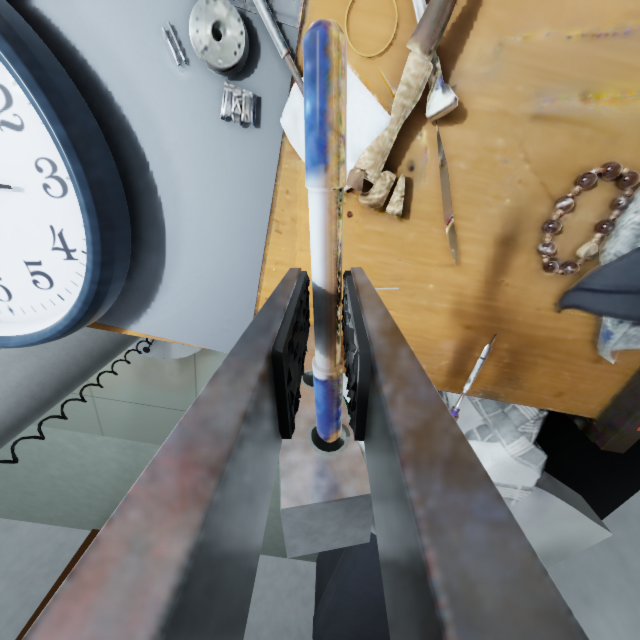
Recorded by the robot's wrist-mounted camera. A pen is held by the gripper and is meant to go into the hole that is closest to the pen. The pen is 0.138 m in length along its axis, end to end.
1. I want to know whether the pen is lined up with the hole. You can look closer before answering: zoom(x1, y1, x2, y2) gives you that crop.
zoom(260, 330, 400, 470)
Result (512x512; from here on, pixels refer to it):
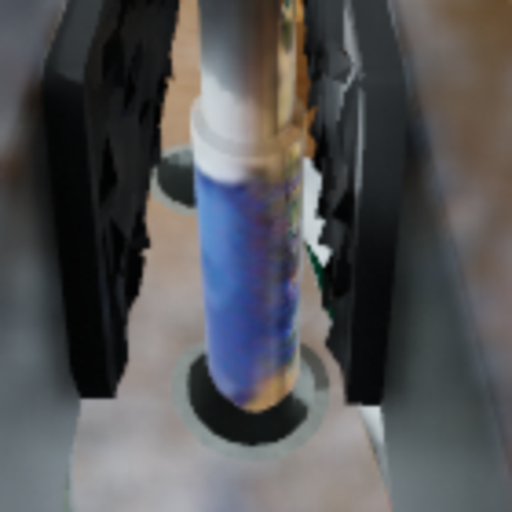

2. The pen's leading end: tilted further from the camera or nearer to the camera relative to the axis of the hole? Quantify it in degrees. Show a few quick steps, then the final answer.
If it were straight, the pen would be seen about 40° from end-on
It's seen about 35° from end-on
Its tail end leans 40 - 35 = 5° nearer to the camera, so its leading end points further from the camera
Final answer: Further, 5°

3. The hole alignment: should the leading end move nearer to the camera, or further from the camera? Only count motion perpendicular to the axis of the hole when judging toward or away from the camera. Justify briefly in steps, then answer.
Leading end at (253, 384), hole at (249, 386)
Gap along the axis ≈ 4.6 mm
Pushed straight in, it lands at (253, 408)
Its miss has a component of 21.7 px nearer to the camera
Scale that way ≈ 6.26 px/mm
Offset = 21.7 / 6.26 = 3.5 mm
Final answer: Further

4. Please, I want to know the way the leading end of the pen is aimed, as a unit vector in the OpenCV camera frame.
[0.03, 0.85, 0.52]

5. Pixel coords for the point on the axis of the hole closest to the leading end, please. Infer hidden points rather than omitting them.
(249, 362)
